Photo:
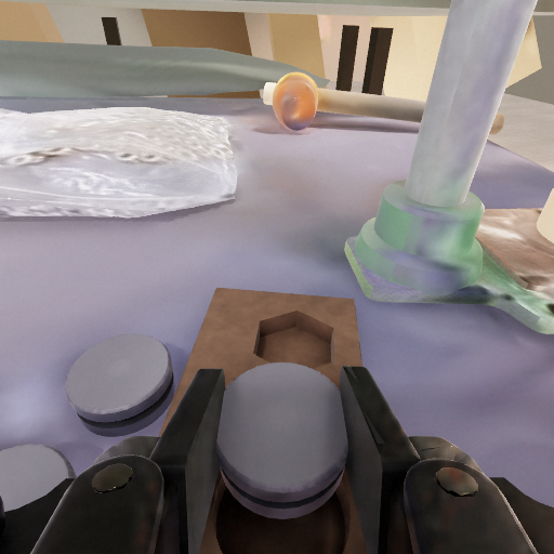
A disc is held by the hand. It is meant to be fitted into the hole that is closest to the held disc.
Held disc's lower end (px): (281, 449)
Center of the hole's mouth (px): (281, 503)
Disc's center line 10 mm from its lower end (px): (282, 428)
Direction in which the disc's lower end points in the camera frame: [0.01, 0.81, 0.59]
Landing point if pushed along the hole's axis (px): (281, 462)
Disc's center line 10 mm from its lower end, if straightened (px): (283, 428)

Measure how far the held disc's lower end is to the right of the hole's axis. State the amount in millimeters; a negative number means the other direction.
-1

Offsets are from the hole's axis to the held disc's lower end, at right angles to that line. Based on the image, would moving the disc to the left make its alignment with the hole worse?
Yes

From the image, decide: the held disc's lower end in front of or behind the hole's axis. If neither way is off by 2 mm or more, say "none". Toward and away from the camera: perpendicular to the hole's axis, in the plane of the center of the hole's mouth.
Behind

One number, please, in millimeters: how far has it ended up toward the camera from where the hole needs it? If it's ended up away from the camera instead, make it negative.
-10 mm

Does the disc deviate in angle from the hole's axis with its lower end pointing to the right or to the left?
Right
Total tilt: 2°
